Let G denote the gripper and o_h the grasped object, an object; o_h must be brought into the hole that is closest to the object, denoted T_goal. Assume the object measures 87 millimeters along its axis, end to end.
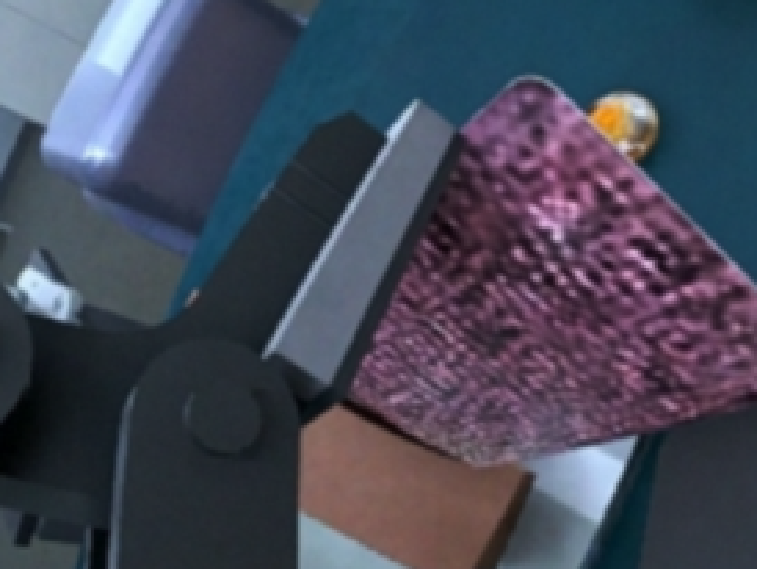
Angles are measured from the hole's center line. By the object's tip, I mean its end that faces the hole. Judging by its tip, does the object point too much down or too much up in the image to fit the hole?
down
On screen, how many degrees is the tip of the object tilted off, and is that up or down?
9°, down
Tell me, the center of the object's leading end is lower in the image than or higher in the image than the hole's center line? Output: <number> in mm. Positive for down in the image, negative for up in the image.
-0.6
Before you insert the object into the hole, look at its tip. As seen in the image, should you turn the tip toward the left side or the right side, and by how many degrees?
The right side, 24 degrees
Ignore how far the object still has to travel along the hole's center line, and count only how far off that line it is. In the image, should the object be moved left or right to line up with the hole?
Left
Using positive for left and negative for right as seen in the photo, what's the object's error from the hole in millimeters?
-1.5 mm
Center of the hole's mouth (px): [365, 411]
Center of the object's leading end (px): [373, 406]
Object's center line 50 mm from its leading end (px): [520, 341]
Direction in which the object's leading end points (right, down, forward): [-0.49, 0.25, 0.83]
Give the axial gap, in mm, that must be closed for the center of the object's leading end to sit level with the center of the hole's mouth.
Unclear from nearly end-on: about 12 to 30 mm. A side view would help.
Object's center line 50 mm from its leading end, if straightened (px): [382, 394]
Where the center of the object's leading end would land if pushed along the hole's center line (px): [371, 409]
